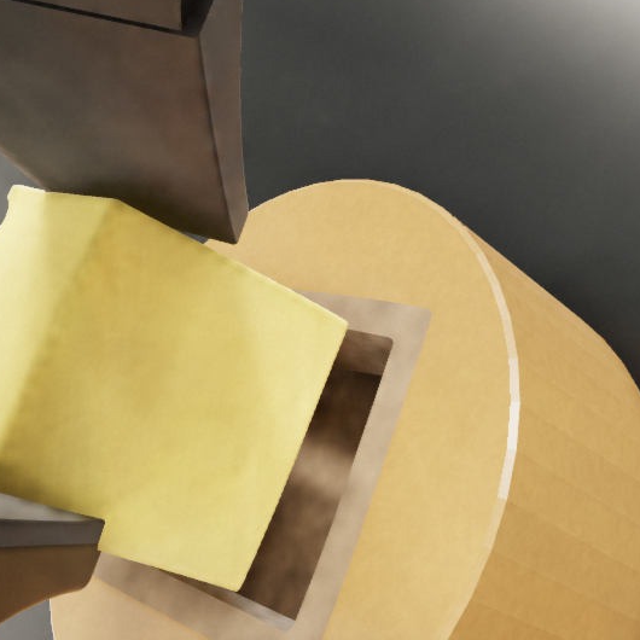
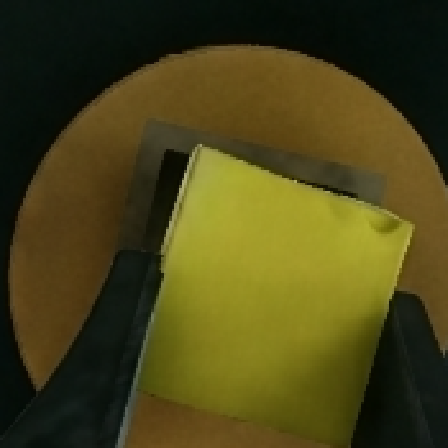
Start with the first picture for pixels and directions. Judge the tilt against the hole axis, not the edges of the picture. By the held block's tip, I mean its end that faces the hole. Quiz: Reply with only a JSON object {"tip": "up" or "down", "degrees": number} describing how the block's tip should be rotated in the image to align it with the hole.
{"tip": "down", "degrees": 2.1}
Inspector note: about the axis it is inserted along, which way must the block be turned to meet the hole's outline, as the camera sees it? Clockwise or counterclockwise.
counterclockwise
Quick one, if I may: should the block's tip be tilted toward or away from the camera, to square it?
Away
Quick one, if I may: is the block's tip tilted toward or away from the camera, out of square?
Toward
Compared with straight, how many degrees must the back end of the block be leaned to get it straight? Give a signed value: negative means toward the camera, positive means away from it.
-6.1°
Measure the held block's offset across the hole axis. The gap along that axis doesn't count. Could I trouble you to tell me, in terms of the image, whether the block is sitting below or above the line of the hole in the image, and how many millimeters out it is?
Above, 1.8 mm
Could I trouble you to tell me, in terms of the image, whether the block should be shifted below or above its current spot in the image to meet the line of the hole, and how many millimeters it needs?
Below, 1.8 mm
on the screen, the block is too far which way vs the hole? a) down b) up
b
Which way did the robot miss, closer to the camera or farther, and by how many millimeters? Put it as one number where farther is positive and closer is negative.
+1.2 mm
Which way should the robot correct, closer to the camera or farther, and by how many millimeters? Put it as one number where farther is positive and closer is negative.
-1.2 mm
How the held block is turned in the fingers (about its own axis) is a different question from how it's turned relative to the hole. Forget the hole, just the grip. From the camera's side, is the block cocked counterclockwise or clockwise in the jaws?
clockwise
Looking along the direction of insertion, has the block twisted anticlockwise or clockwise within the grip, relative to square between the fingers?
clockwise
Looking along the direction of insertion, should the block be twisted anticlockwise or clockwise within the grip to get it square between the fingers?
anticlockwise
